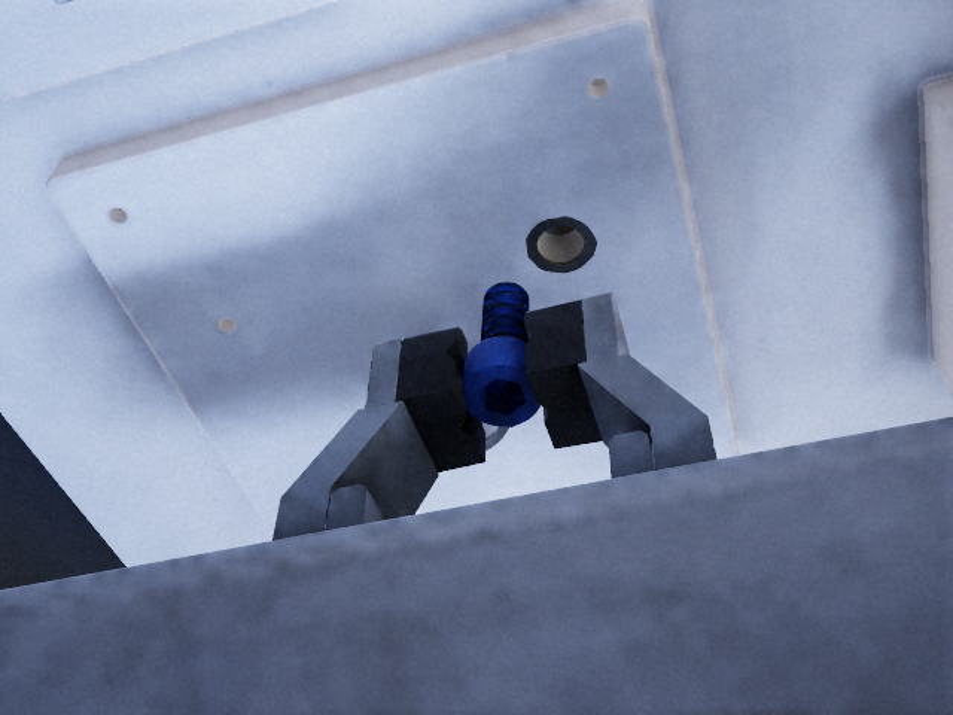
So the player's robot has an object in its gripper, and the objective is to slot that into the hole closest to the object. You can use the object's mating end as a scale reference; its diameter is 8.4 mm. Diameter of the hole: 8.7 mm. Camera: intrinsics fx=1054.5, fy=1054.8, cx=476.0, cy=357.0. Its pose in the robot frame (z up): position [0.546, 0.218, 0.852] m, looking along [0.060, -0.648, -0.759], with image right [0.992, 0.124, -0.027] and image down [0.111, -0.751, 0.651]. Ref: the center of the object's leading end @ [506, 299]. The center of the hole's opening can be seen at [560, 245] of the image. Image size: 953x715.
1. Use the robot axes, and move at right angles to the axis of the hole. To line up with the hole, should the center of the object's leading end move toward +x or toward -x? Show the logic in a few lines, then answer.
Move to the right ≈ 10.2 mm, along [0.98, 0.18, 0.00]
Move further from the camera ≈ -3.3 mm, along [0.18, -0.98, 0.00]
x: 10.2 × 0.98 + -3.3 × 0.18 = 9.4 mm
Final answer: +x

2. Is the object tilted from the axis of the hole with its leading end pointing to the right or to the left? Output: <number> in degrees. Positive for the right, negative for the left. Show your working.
Leading end at [506, 299]
20 mm back along its center line: [501, 366]
If it were straight, that would be at [505, 373]
The difference has a component of 4.5 px to the left
At about 6.05 px/mm, that's 4.5 / 6.05 = 0.7 mm
Its tail end leans asin(0.7 / 20) = 2° that way, so its leading end points to the right
Final answer: 2

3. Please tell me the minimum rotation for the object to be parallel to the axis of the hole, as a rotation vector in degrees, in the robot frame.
[3, 3, 0]

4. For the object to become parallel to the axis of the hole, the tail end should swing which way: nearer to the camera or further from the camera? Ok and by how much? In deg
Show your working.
If it were straight, the object would be seen about 37° from end-on
It's seen about 34° from end-on
Its tail end leans 37 - 34 = 3° nearer to the camera, so its leading end points further from the camera
Final answer: further, 3°

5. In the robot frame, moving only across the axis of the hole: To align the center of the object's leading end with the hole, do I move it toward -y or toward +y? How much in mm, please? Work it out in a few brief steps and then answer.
Move to the right ≈ 10.2 mm, along [0.98, 0.18, 0.00]
Move further from the camera ≈ -3.3 mm, along [0.18, -0.98, 0.00]
y: 10.2 × 0.18 + -3.3 × -0.98 = 5.1 mm
Final answer: +y, 5.1 mm

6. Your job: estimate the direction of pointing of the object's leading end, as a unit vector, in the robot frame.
[0.05, -0.06, -1.00]

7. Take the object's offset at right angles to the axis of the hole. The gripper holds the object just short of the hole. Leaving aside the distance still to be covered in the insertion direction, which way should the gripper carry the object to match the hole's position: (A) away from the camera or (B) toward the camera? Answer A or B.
B

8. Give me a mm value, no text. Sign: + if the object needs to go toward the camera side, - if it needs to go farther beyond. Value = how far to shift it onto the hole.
3.3

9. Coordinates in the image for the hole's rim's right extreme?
[584, 245]

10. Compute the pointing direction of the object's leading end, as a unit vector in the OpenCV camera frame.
[0.07, -0.60, 0.80]

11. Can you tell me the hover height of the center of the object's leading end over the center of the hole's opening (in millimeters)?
11.6 mm

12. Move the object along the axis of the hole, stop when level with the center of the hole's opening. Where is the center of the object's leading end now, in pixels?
[506, 262]

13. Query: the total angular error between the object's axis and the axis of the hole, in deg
4°
